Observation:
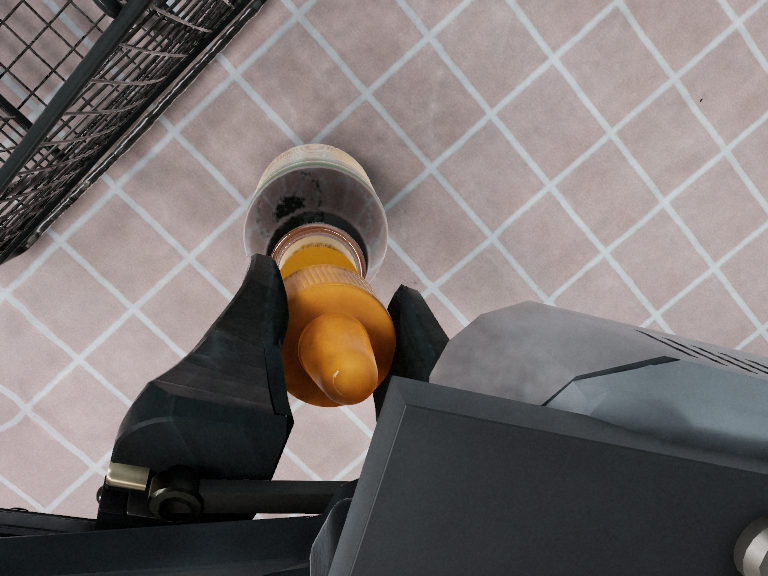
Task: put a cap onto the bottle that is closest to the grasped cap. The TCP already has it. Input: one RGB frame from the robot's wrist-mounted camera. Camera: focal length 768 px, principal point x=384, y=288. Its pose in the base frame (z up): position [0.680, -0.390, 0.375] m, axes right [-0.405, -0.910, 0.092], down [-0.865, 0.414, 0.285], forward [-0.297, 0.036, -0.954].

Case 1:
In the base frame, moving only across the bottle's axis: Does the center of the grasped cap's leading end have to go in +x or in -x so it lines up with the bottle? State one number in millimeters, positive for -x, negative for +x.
1.3
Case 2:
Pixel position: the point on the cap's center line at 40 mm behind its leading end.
x=347, y=375
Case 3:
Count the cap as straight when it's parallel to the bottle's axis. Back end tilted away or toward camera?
toward
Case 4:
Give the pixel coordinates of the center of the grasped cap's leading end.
x=322, y=325
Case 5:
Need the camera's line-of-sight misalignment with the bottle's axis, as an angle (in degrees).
17°
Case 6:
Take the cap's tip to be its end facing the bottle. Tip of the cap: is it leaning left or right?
Left.
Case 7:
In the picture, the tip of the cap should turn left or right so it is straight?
right
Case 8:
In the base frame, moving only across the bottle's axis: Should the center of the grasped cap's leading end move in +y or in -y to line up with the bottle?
+y
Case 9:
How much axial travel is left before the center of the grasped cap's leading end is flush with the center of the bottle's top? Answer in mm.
39.5 mm
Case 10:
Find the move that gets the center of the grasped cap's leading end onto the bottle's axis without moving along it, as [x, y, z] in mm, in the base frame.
[-1.3, 1.3, 0.0]
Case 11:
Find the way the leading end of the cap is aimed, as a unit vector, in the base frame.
[-0.03, 0.13, -0.99]
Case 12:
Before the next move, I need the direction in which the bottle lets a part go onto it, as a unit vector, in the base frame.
[0.00, 0.00, -1.00]
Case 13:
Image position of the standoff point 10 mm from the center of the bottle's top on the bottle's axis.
x=318, y=297
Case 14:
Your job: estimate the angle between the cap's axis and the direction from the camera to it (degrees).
16°
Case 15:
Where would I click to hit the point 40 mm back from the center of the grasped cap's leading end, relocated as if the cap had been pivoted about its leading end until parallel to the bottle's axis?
x=325, y=391
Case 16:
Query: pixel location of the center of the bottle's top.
x=318, y=287
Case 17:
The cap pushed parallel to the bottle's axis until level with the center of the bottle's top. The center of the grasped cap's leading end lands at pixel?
x=320, y=282
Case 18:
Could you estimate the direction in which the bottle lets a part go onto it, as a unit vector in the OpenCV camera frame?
[-0.09, -0.28, 0.95]
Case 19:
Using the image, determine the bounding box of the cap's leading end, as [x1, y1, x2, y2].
[259, 263, 383, 385]
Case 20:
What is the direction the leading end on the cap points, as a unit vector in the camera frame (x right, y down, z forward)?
[-0.20, -0.20, 0.96]
